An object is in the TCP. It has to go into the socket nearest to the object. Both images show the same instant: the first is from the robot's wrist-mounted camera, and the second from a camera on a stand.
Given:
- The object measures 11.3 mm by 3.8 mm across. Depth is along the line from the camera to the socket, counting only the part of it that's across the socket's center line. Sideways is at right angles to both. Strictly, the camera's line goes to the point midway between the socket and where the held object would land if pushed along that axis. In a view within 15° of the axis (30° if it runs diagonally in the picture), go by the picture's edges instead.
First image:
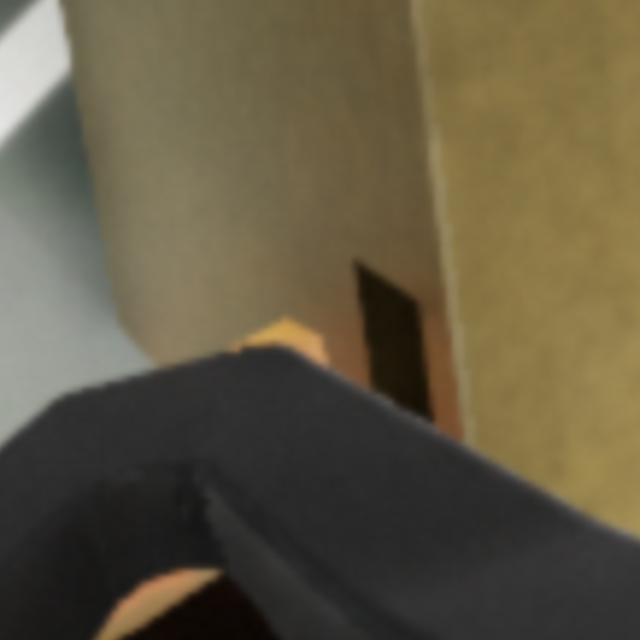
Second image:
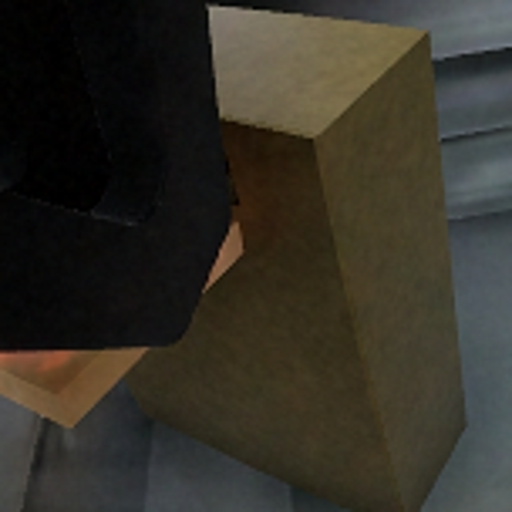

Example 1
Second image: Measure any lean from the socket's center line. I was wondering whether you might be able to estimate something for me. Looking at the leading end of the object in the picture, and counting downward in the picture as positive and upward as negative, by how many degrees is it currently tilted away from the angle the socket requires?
+2°
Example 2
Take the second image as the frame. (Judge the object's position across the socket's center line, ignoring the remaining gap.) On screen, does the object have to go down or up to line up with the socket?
Up
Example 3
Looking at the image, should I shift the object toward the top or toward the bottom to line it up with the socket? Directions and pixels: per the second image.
Shift it toward the top of the image.
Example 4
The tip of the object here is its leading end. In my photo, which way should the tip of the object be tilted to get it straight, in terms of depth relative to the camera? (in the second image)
Toward the camera
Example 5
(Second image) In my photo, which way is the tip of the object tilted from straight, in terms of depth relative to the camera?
Away from the camera
